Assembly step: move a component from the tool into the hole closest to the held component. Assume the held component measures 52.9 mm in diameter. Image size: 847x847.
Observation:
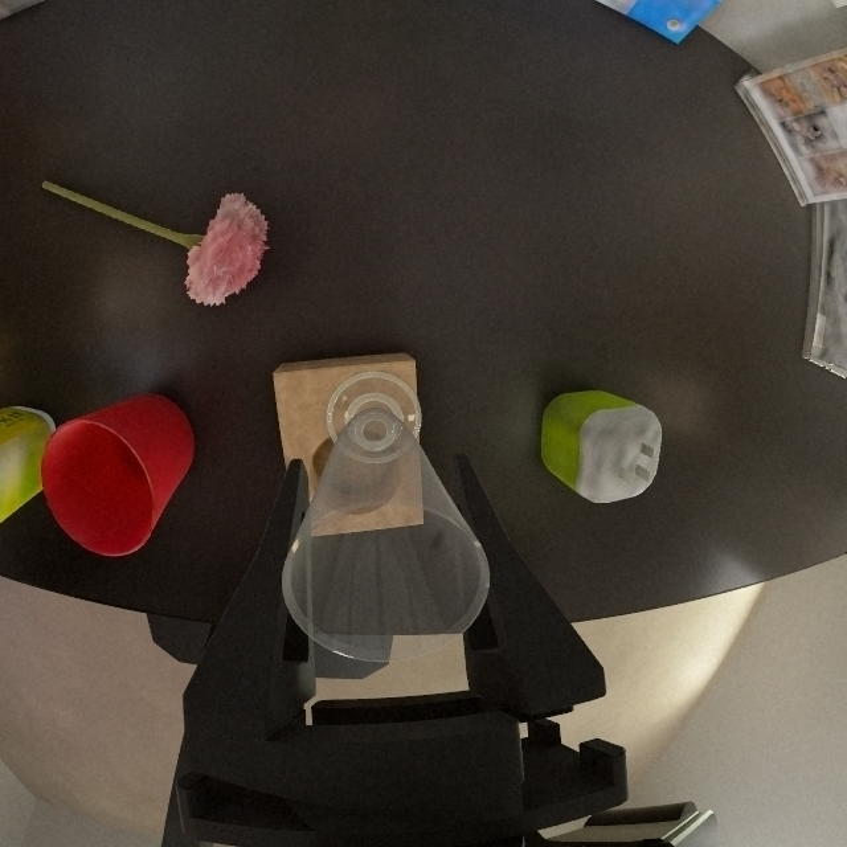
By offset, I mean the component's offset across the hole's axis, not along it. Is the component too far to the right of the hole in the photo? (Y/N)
Y
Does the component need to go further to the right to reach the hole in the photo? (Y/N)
N
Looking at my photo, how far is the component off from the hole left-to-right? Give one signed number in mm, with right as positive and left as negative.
+15.7 mm
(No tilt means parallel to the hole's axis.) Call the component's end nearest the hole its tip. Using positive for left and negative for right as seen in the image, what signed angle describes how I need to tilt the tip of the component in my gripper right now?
3°
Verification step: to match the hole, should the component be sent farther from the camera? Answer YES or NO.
YES
